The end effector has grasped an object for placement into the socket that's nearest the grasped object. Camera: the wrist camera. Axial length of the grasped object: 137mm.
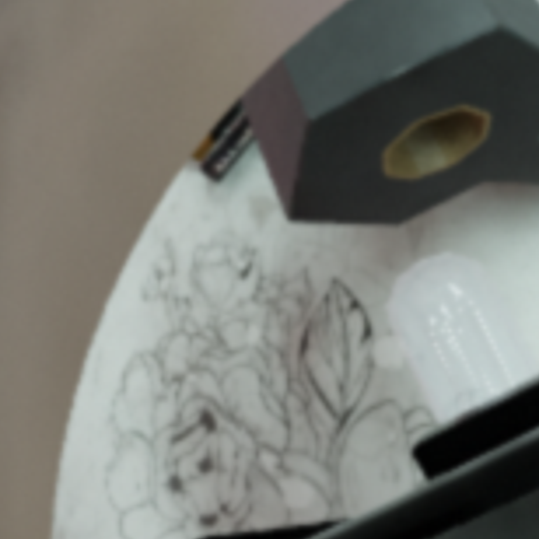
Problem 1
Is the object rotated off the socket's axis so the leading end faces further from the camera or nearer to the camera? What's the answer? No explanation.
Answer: nearer

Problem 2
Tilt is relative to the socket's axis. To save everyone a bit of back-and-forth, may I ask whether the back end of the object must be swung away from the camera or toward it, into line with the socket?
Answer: Toward

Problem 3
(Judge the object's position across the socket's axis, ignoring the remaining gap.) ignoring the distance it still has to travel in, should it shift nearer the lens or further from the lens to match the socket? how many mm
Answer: further from the lens, 6.4 mm

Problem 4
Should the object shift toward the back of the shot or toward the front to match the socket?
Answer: Toward the back

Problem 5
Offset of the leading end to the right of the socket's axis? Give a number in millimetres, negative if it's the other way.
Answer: -11.4

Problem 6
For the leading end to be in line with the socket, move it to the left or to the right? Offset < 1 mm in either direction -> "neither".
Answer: right
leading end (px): (421, 263)
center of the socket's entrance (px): (437, 144)
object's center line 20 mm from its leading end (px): (477, 373)
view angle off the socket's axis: 63°
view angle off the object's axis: 78°
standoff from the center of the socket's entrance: 21.5 mm
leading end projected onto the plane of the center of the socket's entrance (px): (371, 158)
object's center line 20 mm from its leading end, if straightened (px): (474, 373)
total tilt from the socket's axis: 7°
